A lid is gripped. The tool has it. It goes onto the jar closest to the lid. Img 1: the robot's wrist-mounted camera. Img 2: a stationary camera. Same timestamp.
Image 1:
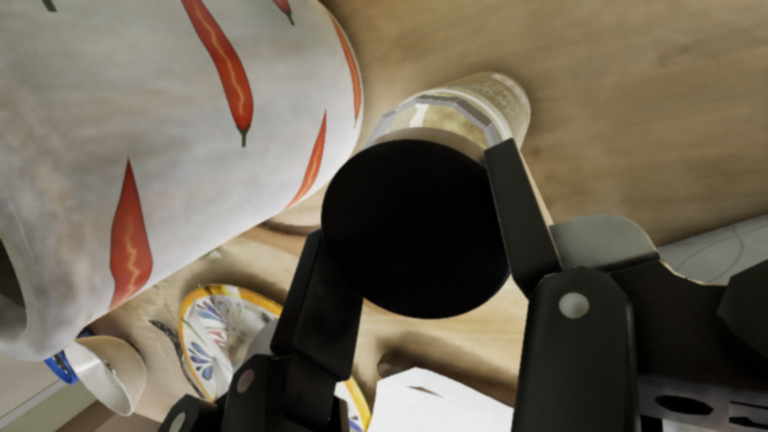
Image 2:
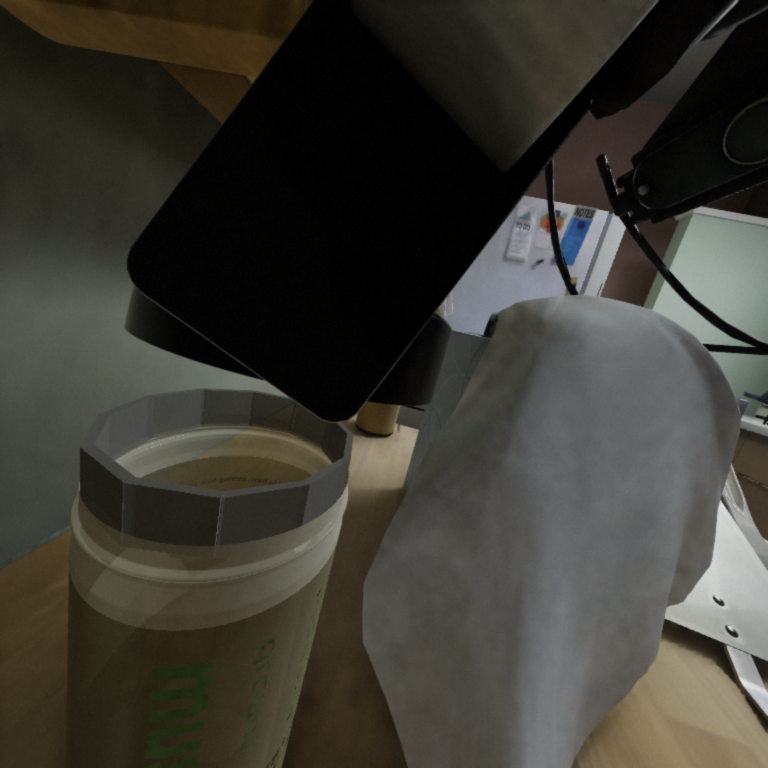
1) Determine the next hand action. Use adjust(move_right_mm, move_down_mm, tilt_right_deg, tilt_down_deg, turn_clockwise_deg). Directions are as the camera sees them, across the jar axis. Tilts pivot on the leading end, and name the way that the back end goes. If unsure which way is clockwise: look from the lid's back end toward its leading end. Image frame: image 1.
adjust(-3.9, -8.1, -7, 0, 0)
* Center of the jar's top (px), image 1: [426, 172]
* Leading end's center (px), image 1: [421, 217]
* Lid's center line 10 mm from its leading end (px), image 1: [413, 234]
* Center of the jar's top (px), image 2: [243, 425]
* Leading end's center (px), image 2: [301, 362]
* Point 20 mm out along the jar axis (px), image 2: [256, 323]
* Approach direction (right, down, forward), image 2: [-0.23, 0.95, 0.22]
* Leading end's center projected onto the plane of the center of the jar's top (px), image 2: [289, 434]
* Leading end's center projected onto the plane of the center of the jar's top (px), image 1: [437, 199]
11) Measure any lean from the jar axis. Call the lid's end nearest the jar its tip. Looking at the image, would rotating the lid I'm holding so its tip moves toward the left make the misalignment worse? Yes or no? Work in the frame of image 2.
Yes
